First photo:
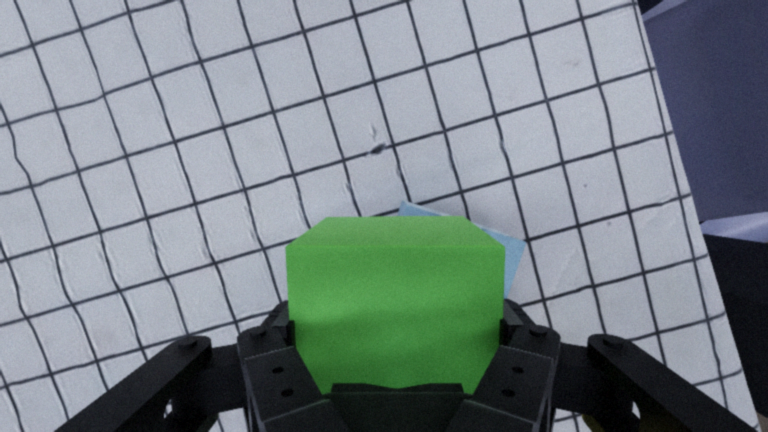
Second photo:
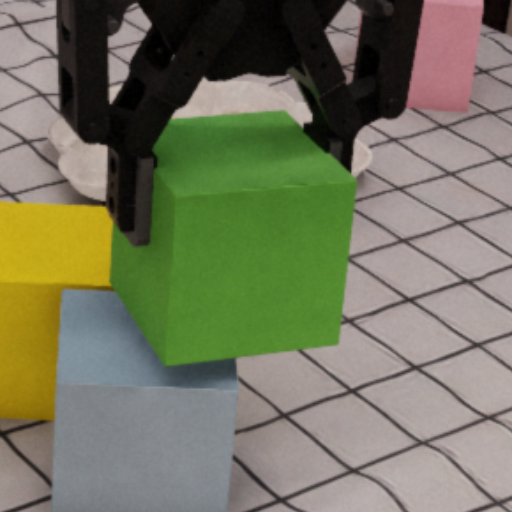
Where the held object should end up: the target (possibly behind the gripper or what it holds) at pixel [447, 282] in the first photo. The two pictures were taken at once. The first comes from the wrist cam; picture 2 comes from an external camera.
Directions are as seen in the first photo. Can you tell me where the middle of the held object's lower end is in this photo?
[395, 281]
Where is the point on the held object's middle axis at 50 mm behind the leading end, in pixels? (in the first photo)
[395, 321]
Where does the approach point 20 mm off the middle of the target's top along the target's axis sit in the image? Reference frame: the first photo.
[453, 293]
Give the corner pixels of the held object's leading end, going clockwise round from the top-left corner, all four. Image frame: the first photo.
[325, 216], [463, 215], [461, 343], [330, 343]
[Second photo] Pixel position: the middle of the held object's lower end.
[220, 314]
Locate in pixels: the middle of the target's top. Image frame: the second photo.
[146, 336]
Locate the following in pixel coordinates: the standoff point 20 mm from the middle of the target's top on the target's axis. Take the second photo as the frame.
[149, 293]
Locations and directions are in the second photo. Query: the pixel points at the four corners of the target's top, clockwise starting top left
[61, 287], [231, 295], [239, 390], [54, 382]
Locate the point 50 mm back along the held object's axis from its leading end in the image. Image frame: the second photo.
[230, 199]
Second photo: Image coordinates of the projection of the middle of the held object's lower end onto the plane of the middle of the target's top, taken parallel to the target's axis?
[219, 332]
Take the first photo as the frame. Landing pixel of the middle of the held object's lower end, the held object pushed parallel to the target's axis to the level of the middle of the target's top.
[394, 276]
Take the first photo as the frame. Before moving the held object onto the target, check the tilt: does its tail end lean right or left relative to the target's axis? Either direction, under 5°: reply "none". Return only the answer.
none
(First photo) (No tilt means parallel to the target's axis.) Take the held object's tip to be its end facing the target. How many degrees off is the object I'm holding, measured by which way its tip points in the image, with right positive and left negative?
2°
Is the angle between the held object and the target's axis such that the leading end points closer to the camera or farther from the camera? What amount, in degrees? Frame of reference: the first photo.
closer, 3°
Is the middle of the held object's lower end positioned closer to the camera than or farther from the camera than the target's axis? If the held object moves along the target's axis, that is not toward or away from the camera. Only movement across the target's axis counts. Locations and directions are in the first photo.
closer
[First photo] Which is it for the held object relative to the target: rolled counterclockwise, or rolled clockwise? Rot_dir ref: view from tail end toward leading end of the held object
counterclockwise
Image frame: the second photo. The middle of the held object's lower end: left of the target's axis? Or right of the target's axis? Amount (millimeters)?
right, 28.5 mm
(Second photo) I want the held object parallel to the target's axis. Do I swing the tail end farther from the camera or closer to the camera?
closer
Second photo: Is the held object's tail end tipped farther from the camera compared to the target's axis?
yes
